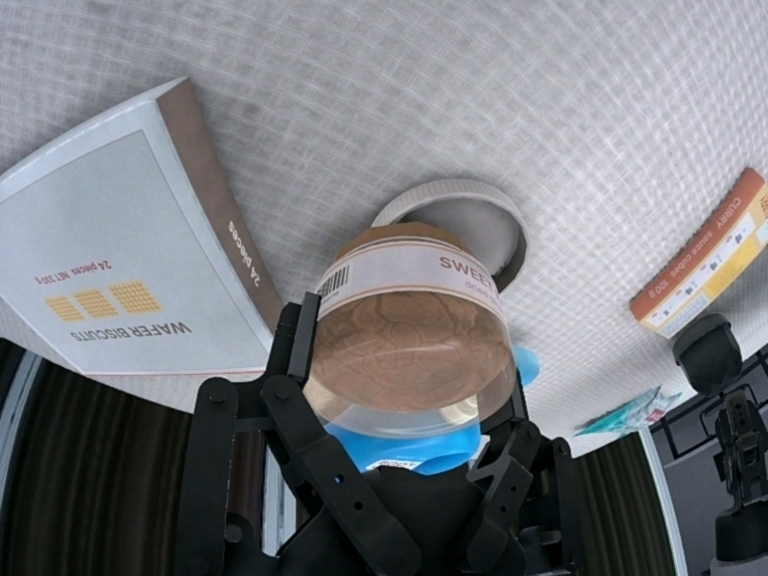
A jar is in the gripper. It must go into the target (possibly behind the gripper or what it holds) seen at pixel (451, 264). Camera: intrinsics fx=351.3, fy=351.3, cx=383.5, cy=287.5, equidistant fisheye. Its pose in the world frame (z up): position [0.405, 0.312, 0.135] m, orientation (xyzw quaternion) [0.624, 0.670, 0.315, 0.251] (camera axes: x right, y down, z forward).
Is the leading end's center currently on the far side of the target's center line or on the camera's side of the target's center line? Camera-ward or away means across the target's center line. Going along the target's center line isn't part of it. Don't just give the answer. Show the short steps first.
Leading end at (404, 287), target at (451, 264)
Gap along the axis ≈ 5.6 mm
Pushed straight in, it lands at (403, 278)
Its miss has a component of 4.6 px away from the camera
Scale that way ≈ 1.42 px/mm
Offset = 4.6 / 1.42 = 3.2 mm
Answer: far side
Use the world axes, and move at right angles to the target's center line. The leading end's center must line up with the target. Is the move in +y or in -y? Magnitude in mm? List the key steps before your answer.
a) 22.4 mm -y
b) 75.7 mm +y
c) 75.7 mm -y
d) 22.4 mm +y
Move right ≈ 24.7 mm, along [-0.32, 0.95, 0.00]
Move away from the camera ≈ -3.2 mm, along [0.95, 0.32, 0.00]
y: 24.7 × 0.95 + -3.2 × 0.32 = 22.4 mm
Answer: d
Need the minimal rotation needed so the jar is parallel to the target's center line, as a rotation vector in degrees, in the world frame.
[-4, 3, 0]
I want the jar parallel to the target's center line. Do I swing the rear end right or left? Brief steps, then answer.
Leading end at (404, 287)
50 mm back along its center line: (409, 375)
If it were straight, that would be at (416, 378)
The difference has a component of 6.1 px left
At about 2.51 px/mm, that's 6.1 / 2.51 = 2.4 mm
Its rear end leans asin(2.4 / 50) = 3° that way, so its leading end points right
Answer: right
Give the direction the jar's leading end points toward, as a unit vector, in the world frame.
[0.05, 0.07, -1.00]
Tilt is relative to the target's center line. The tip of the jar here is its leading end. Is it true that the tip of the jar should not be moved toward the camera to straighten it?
No
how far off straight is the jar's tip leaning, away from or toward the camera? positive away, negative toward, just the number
+4°
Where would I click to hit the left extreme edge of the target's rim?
(374, 280)
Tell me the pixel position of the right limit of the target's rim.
(526, 249)
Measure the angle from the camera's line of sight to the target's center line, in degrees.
46
